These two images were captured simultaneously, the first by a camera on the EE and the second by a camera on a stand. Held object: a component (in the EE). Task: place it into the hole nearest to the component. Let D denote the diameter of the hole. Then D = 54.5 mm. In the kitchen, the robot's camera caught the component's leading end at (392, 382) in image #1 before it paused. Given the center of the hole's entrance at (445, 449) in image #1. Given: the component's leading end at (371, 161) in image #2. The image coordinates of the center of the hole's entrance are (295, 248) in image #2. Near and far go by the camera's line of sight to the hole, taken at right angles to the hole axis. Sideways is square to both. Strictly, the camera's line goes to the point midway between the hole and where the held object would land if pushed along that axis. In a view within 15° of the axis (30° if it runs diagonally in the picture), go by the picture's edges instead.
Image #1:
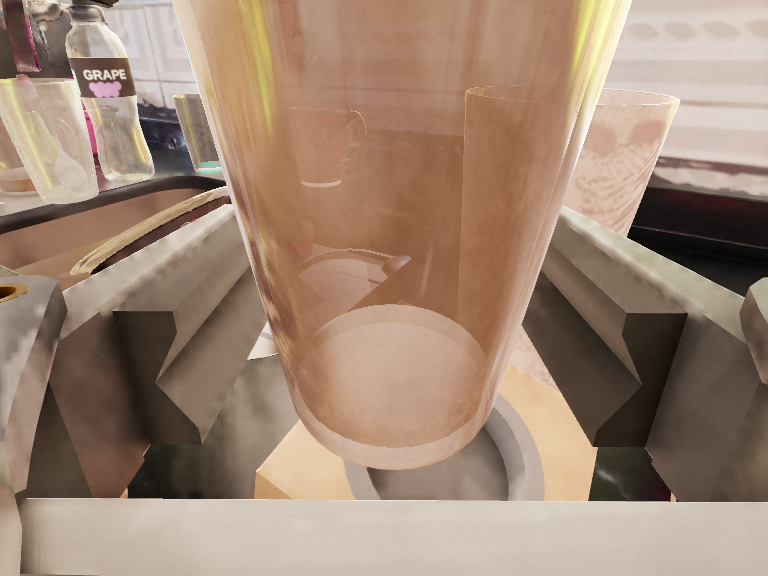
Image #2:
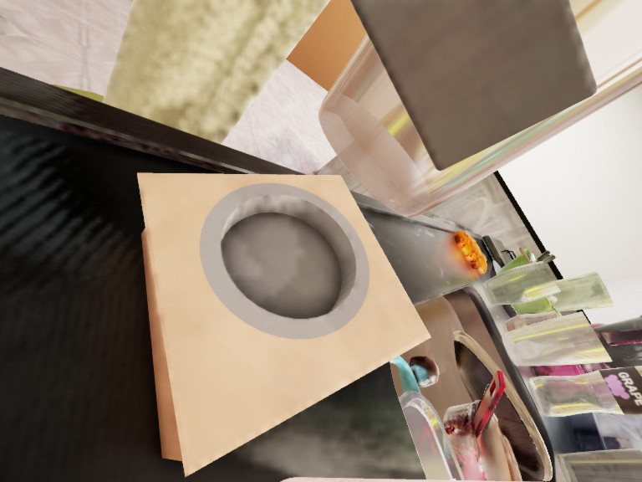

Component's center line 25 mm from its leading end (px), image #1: (393, 307)
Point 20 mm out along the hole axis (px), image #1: (468, 420)
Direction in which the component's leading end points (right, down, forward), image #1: [0.00, 0.81, 0.59]
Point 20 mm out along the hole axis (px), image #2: (315, 218)
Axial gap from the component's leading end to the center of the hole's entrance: 0.0337 m
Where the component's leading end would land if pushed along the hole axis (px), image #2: (329, 217)
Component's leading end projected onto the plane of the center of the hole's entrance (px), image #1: (366, 439)
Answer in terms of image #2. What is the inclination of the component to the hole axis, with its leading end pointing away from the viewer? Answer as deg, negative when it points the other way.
-12.0
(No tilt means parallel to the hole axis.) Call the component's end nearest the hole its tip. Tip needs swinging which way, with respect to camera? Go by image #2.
Away from the camera.
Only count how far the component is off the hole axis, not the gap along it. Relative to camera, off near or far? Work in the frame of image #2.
Far
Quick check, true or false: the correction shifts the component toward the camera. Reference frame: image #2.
True
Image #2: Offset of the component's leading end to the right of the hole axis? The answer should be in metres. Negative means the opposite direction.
0.0042
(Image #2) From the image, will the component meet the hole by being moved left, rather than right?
Yes
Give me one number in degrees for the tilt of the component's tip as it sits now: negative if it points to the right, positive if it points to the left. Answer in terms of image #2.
+10.5°
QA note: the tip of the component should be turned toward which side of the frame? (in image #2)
Right
